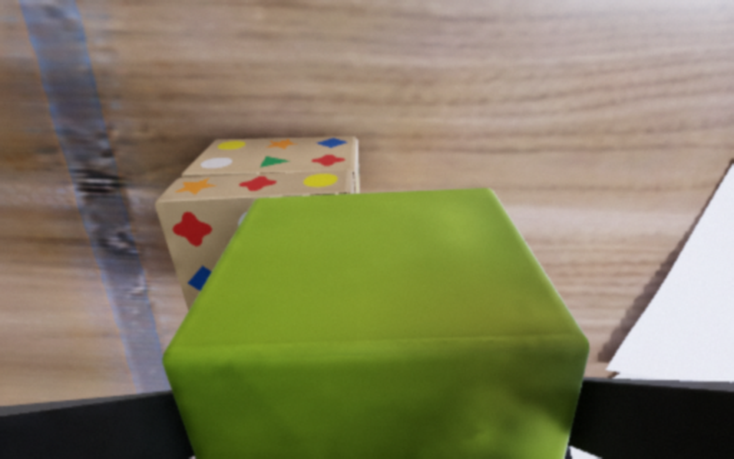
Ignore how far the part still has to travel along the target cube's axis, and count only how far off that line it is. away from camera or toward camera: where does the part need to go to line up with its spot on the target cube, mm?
away from camera, 12.8 mm

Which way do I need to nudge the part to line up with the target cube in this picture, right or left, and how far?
Left, 31.1 mm

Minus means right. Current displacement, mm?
-31.1 mm
